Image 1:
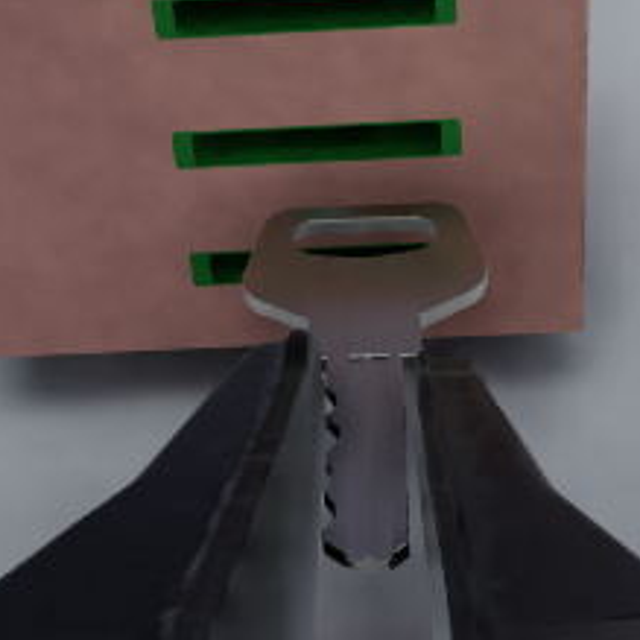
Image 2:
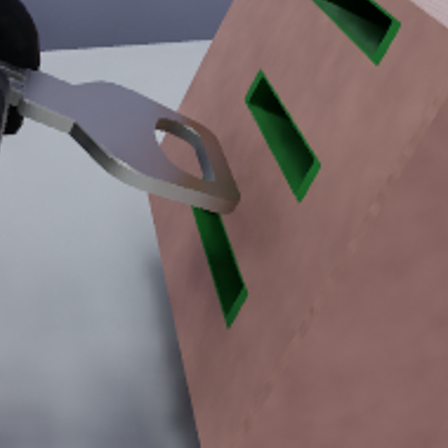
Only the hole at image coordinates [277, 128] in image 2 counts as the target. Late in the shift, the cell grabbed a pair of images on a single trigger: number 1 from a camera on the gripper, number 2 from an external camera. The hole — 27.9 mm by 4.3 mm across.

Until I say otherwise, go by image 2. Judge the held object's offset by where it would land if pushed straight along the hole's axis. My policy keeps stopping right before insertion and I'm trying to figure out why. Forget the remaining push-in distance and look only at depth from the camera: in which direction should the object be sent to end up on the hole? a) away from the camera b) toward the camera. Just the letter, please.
a
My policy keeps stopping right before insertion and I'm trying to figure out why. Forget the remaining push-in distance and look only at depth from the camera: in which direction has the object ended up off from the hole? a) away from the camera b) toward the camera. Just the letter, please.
b
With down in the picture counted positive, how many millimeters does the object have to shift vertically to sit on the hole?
-7.1 mm
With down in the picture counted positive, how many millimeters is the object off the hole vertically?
7.1 mm
